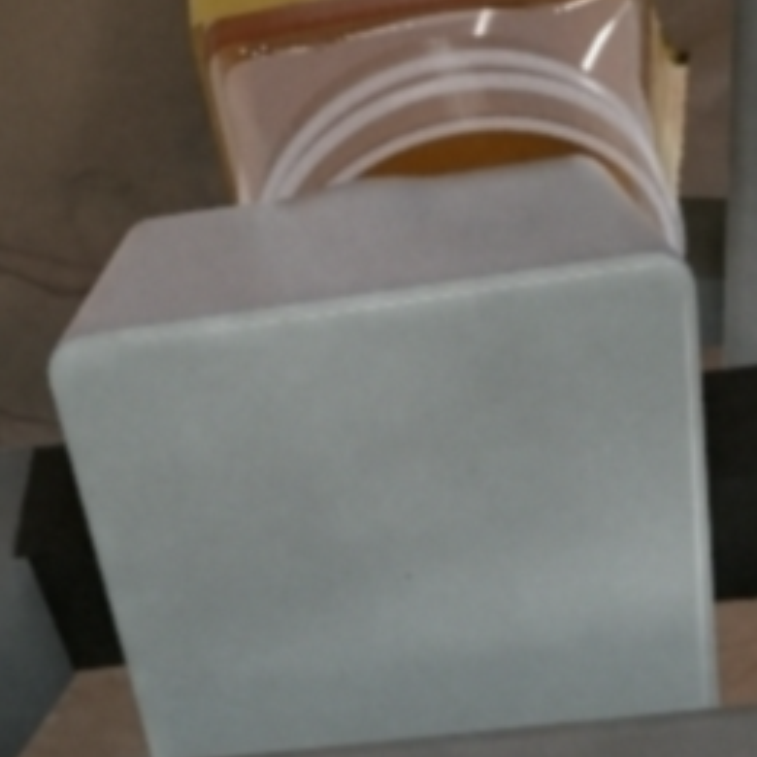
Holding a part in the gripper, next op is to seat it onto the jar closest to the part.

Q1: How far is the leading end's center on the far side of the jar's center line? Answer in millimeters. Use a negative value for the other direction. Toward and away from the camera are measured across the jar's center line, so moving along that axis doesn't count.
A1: 2
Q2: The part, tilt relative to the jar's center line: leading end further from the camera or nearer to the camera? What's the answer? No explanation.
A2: Further
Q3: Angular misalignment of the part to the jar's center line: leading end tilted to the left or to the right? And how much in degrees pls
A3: 2° right
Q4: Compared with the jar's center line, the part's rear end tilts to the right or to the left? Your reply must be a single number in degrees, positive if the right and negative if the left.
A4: -2
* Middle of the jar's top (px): (476, 302)
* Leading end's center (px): (395, 406)
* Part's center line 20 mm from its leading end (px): (402, 496)
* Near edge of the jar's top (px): (441, 125)
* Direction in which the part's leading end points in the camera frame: [-0.03, -0.46, 0.89]
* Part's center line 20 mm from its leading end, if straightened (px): (420, 538)
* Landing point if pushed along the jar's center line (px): (382, 337)
